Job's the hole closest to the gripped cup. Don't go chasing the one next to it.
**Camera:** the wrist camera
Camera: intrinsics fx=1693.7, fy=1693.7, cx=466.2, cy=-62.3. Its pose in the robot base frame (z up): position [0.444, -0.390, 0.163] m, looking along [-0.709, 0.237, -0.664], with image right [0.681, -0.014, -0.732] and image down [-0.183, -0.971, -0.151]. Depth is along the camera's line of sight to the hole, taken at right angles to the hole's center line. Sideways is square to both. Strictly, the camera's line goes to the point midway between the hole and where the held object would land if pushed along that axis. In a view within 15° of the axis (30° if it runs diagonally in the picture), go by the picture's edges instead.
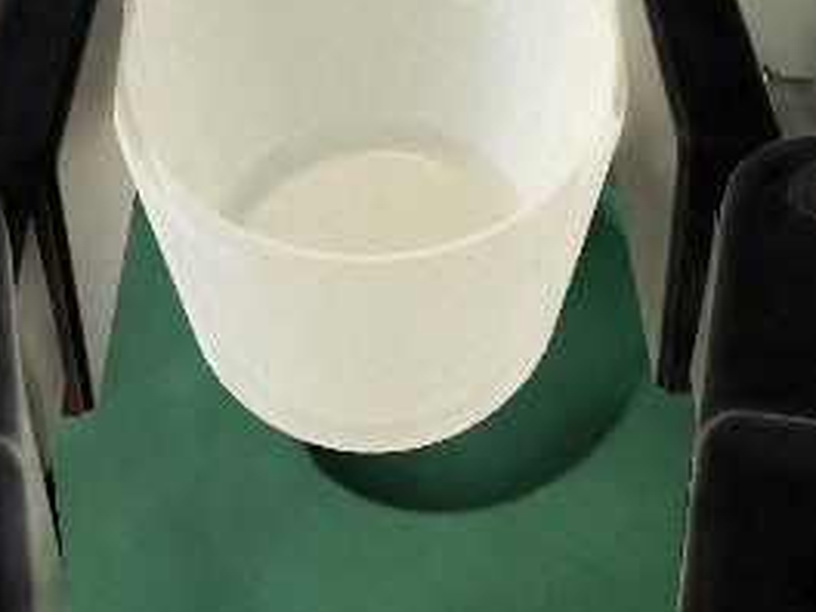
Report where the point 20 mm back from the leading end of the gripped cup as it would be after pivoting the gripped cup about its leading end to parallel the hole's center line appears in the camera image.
x=313, y=181

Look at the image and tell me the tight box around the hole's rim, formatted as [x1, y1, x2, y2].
[262, 135, 657, 512]

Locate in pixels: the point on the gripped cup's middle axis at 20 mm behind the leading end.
x=373, y=171

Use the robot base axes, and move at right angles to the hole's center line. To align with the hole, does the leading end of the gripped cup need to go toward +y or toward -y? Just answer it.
+y

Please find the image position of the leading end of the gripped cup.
x=375, y=287

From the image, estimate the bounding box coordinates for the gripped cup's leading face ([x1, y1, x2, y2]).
[195, 137, 553, 459]

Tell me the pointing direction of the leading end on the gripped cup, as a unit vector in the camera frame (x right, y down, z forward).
[-0.03, 0.64, 0.77]

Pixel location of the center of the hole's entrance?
x=455, y=310

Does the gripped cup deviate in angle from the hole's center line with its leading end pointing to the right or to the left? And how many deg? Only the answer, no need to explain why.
14 deg left

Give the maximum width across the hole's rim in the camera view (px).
407

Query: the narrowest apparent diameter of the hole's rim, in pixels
362

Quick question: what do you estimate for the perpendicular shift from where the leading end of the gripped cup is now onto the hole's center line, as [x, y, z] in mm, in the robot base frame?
[4.7, 0.8, -3.5]

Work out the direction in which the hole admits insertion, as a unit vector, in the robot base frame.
[-0.51, -0.40, -0.76]

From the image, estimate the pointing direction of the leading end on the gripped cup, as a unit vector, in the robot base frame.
[-0.68, -0.44, -0.58]

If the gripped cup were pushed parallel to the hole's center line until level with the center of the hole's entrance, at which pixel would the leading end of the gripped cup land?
x=395, y=320

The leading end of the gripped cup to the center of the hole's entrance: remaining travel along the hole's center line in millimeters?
7 mm
